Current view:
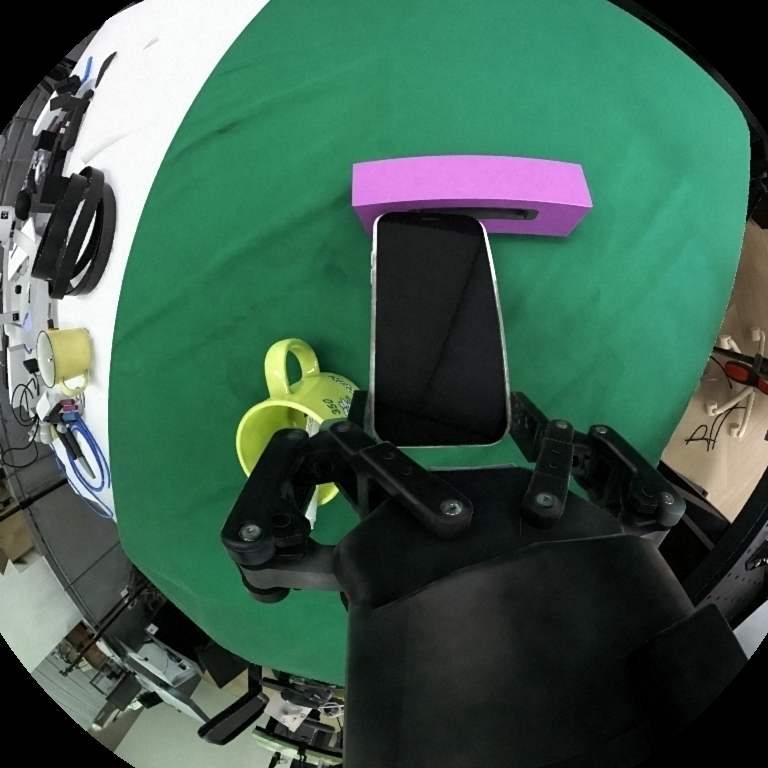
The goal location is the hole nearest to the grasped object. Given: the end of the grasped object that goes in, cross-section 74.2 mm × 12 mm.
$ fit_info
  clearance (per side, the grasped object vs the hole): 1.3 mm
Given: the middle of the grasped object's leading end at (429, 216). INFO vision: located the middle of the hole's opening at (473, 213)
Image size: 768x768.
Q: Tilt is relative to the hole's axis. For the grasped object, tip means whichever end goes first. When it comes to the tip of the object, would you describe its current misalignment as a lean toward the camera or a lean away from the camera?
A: Away
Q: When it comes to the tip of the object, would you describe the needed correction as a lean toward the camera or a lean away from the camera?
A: Toward
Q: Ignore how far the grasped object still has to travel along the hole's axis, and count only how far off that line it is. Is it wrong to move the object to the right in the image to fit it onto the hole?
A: No
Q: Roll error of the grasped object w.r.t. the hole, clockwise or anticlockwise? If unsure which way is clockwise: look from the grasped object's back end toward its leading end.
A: clockwise
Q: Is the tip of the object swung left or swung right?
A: It's swung left.
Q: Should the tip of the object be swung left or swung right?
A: It should be swung right.
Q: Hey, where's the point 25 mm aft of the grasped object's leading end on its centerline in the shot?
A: (431, 244)
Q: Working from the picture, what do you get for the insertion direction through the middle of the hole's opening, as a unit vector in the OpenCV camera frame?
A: [-0.02, -1.00, -0.02]
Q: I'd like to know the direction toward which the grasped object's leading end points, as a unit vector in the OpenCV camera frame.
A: [0.01, -0.97, 0.23]
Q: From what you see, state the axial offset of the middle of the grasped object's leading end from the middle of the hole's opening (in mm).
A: 2
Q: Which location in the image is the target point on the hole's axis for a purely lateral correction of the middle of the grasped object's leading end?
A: (474, 215)
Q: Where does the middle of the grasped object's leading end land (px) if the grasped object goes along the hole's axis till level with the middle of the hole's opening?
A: (428, 214)
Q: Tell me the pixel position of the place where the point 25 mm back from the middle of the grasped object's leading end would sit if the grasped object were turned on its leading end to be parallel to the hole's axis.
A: (431, 249)
